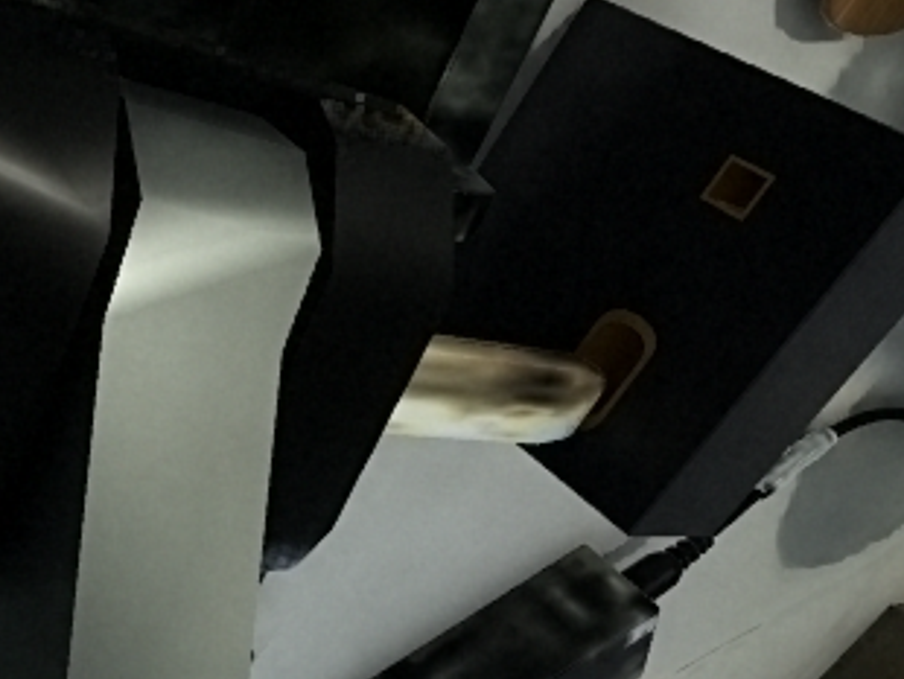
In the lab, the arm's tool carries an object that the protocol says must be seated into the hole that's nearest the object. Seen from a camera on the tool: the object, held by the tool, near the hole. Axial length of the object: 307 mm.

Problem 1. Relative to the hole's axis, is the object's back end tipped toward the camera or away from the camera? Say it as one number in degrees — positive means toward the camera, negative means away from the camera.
-4

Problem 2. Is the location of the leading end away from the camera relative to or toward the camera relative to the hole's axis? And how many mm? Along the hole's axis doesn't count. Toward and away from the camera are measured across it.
away, 2.5 mm

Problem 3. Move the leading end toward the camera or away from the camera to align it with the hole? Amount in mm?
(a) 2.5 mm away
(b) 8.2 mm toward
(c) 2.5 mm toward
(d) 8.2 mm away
c

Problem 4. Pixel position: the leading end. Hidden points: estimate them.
(579, 401)

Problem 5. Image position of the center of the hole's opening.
(599, 370)

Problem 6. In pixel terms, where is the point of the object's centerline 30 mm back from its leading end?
(483, 390)

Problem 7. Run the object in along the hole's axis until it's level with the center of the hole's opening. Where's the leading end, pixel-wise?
(581, 401)
